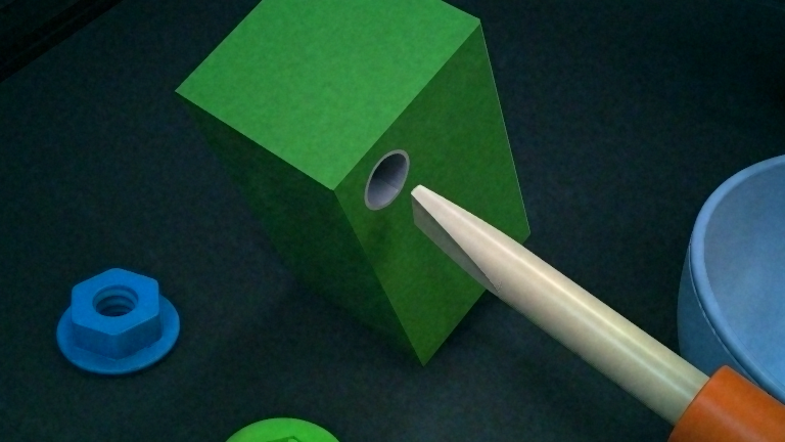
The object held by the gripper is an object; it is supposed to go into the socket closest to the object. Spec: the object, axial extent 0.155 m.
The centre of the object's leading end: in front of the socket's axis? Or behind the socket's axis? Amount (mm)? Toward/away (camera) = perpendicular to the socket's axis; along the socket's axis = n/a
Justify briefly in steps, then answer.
Leading end at [415, 203], socket at [387, 180]
Gap along the axis ≈ 6.8 mm
Pushed straight in, it lands at [393, 190]
Its miss has a component of 10.6 px away from the viewer
Scale that way ≈ 2.11 px/mm
Offset = 10.6 / 2.11 = 5.0 mm
So: behind, 5.0 mm
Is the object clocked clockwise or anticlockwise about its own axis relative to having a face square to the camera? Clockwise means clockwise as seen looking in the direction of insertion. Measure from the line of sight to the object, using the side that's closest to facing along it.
clockwise
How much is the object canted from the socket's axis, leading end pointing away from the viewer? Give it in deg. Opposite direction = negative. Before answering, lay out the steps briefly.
Leading end at [415, 203]
50 mm back along its center line: [592, 330]
If it were straight, that would be at [597, 314]
The difference has a component of 4.4 px away from the viewer
At about 1.39 px/mm, that's 4.4 / 1.39 = 3.2 mm
Its tail end leans asin(3.2 / 50) = 4° that way, so its leading end points toward the viewer
So: -4
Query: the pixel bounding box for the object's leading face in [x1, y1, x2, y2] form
[408, 182, 422, 223]
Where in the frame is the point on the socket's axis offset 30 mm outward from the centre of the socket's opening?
[491, 243]
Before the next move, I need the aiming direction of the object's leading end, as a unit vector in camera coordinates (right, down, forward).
[-0.74, -0.54, 0.41]
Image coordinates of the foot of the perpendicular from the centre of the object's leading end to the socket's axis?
[409, 193]
